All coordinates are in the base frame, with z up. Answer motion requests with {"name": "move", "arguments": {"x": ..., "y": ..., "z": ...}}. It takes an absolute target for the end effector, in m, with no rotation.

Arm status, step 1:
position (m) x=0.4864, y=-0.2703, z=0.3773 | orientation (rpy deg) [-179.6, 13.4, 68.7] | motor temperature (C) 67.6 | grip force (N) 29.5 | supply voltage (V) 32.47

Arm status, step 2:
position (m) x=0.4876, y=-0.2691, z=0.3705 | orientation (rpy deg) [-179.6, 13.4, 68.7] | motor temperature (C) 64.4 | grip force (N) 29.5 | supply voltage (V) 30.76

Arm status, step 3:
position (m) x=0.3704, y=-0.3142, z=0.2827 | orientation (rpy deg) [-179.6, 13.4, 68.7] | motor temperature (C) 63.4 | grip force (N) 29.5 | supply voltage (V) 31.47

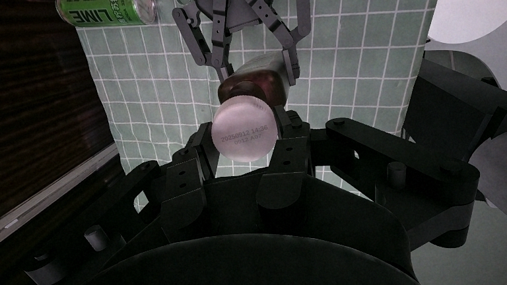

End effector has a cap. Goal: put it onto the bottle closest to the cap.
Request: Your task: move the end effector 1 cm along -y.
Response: {"name": "move", "arguments": {"x": 0.3704, "y": -0.3242, "z": 0.2827}}
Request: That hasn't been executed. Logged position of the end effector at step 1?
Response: x=0.4864, y=-0.2703, z=0.3773
